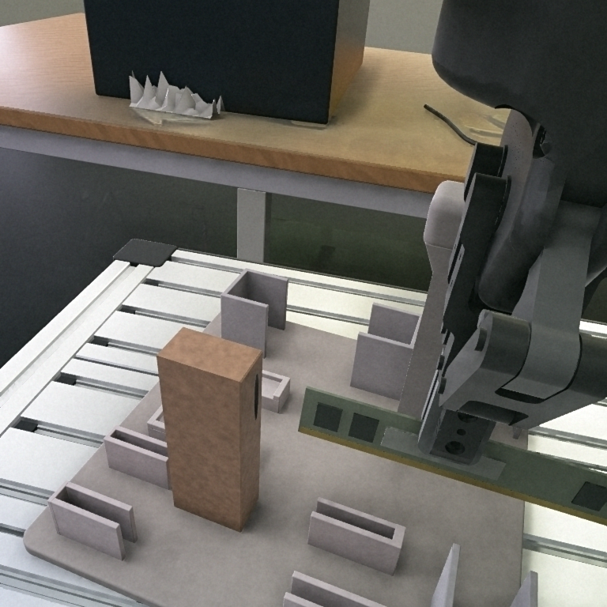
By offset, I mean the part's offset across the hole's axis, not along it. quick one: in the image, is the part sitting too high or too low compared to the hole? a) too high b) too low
a

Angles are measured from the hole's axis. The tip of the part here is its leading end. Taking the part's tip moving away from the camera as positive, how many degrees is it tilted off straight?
-6°

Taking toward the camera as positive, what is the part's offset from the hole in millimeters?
3.6 mm
